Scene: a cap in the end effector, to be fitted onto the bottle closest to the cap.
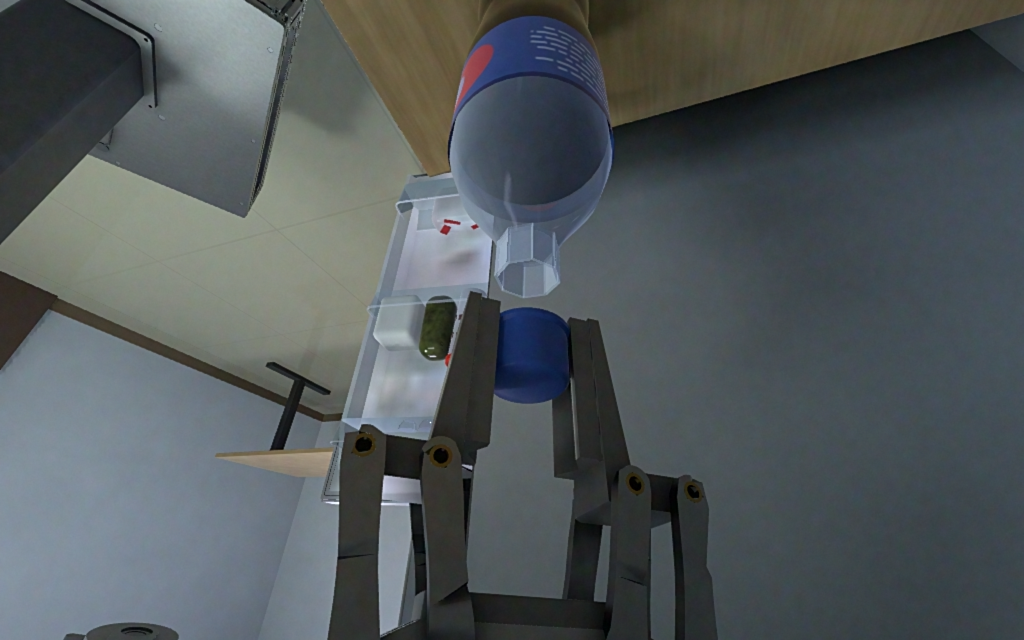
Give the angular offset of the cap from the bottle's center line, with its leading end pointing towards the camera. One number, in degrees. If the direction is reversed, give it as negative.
-8

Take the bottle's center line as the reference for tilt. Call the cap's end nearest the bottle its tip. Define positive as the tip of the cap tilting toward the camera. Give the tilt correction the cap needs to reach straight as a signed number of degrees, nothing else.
8

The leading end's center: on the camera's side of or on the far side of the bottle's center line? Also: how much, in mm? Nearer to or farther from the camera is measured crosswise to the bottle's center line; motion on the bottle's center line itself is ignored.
Far side, 3.9 mm
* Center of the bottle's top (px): (527, 279)
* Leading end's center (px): (527, 335)
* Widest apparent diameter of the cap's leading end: 86 px
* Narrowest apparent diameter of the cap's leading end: 51 px
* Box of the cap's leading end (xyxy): [484, 307, 570, 358]
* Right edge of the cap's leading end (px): (570, 336)
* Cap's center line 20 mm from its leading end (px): (526, 379)
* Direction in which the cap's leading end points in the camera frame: [0.04, -0.78, 0.63]
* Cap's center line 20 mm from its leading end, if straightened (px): (526, 382)
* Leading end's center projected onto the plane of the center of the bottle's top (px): (528, 285)
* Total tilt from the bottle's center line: 8 degrees
